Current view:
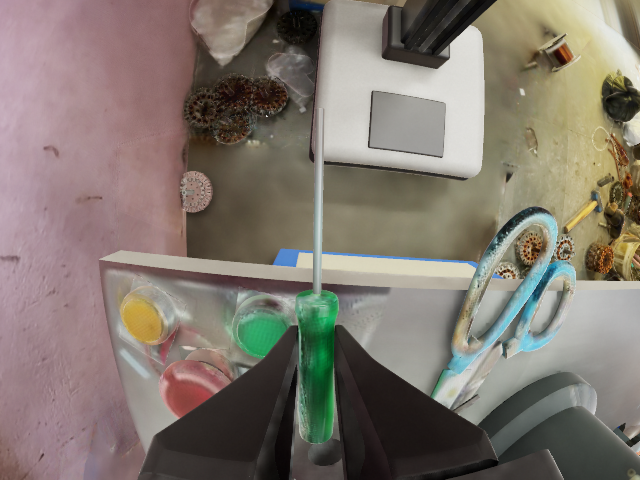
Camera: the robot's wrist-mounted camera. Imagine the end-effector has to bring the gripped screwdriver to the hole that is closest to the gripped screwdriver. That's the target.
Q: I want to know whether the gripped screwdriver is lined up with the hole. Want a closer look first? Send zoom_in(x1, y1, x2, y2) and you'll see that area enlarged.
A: zoom_in(220, 290, 410, 480)
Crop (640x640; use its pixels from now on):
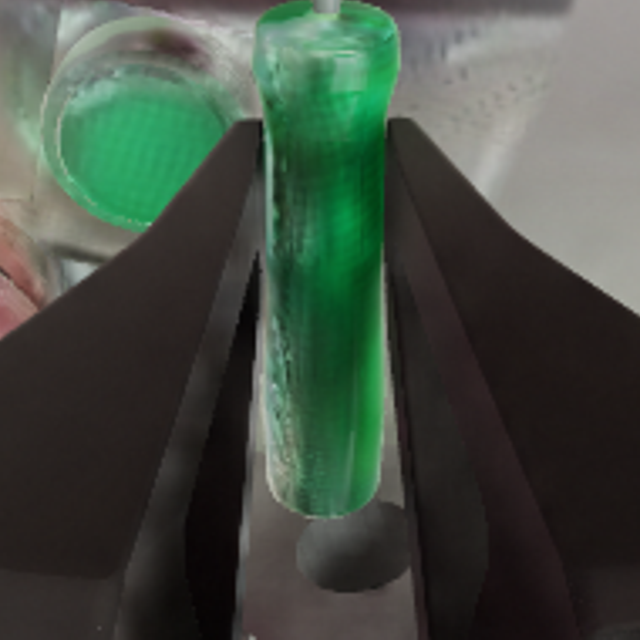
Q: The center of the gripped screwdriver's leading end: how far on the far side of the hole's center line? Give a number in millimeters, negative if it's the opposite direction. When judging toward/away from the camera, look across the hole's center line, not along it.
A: +0.7
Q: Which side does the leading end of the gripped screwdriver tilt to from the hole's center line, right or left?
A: Left
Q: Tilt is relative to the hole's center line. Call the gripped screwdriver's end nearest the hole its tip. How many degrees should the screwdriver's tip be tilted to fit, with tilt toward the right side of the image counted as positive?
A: 13°
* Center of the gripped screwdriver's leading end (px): [323, 496]
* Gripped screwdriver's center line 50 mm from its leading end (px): [325, 205]
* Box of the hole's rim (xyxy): [296, 499, 421, 593]
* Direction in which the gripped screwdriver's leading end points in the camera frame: [-0.01, 0.98, 0.19]
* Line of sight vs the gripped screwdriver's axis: 42°
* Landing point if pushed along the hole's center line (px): [342, 546]
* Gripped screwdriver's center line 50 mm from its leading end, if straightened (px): [226, 212]
